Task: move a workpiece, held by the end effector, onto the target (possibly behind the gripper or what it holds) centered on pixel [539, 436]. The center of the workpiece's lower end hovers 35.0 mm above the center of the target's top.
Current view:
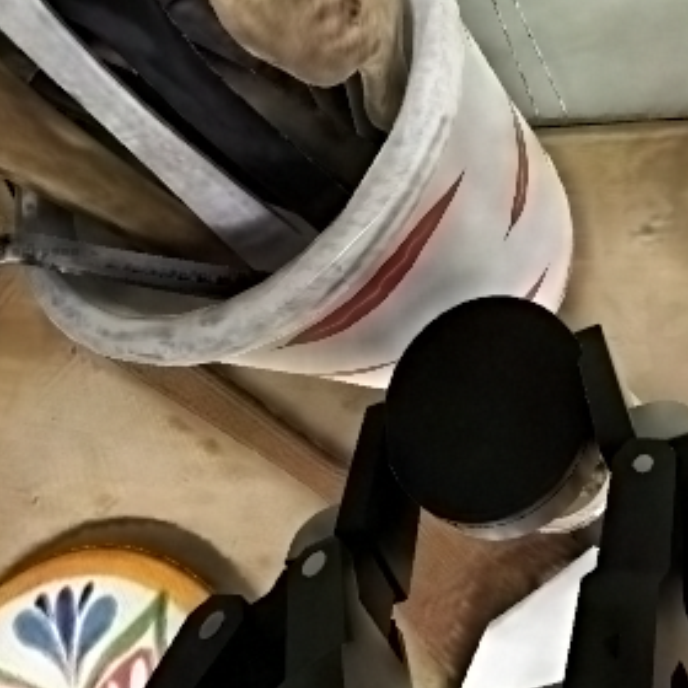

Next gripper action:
Swing the workpiece's tail end 2 degrees right and 17 degrees down in the image, pivoting on its leading end. Move the workpiece 4.3 mm down in the image. Then slide it straight on.
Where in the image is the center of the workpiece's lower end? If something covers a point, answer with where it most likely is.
[500, 415]
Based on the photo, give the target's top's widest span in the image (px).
182 px
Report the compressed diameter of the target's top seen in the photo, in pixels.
157 px
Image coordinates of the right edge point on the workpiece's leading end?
[606, 412]
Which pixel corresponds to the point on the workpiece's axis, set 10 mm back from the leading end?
[485, 400]
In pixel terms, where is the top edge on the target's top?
[535, 350]
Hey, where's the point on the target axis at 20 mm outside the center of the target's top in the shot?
[519, 435]
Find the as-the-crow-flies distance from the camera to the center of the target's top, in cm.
19.8 cm
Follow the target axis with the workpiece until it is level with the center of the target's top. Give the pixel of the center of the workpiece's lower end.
[537, 419]
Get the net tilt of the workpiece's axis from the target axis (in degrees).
18 degrees
